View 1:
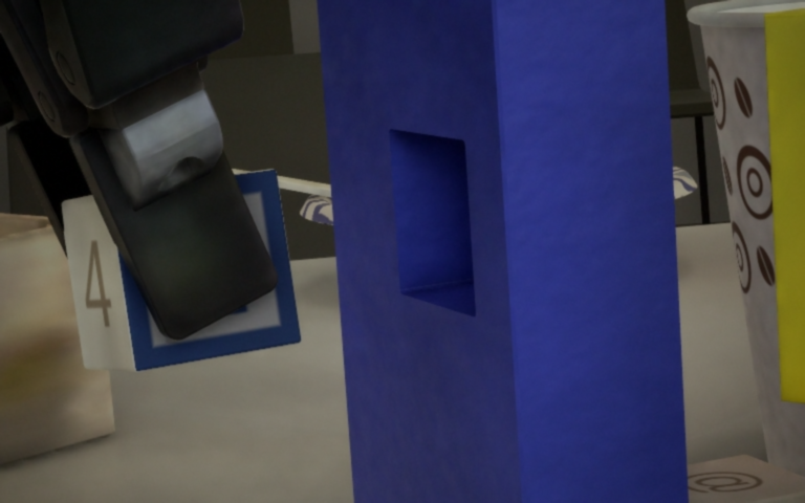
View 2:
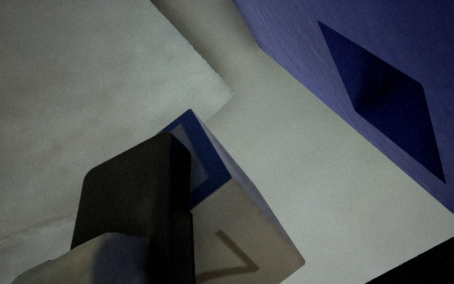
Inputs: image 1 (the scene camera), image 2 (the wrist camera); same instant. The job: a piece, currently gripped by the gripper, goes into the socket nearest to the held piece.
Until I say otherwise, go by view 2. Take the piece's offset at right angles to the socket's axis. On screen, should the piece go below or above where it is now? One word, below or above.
below

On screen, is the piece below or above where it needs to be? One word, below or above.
above

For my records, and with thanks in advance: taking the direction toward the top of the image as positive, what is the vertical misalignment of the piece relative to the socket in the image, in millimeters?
+4 mm
